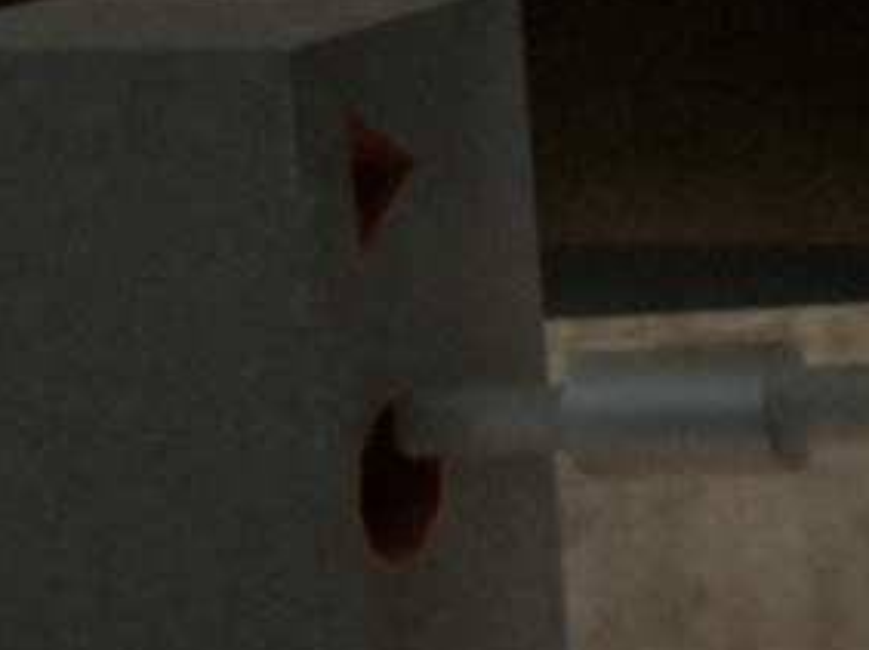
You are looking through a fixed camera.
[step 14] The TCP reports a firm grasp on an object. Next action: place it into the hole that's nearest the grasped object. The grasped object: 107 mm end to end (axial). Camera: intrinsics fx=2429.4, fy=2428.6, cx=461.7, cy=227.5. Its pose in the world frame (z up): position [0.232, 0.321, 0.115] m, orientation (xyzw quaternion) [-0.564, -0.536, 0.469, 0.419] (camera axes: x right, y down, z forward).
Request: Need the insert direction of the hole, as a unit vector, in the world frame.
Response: [-0.45, -0.89, 0.00]
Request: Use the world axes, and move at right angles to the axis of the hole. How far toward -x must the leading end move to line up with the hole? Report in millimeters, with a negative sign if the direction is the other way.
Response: -0.1
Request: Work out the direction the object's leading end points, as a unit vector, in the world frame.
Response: [-0.47, -0.88, -0.12]
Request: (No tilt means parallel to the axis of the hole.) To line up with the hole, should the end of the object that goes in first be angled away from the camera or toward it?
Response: toward
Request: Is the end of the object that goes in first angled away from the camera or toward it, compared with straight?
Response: away
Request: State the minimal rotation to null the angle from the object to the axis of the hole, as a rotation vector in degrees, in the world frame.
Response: [-6, 3, 1]
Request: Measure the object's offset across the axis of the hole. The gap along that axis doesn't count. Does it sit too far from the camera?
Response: No.
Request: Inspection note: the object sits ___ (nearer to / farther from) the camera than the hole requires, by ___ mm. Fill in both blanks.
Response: Nearer to, 1.4 mm
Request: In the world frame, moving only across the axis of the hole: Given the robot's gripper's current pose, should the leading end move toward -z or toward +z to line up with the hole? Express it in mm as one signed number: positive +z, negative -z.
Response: -4.2
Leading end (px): (410, 424)
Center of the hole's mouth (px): (402, 478)
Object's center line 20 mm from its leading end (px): (653, 413)
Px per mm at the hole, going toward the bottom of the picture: 13.5
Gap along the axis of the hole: 1.1 mm
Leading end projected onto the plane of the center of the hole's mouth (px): (397, 423)
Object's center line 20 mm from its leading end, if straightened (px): (659, 443)
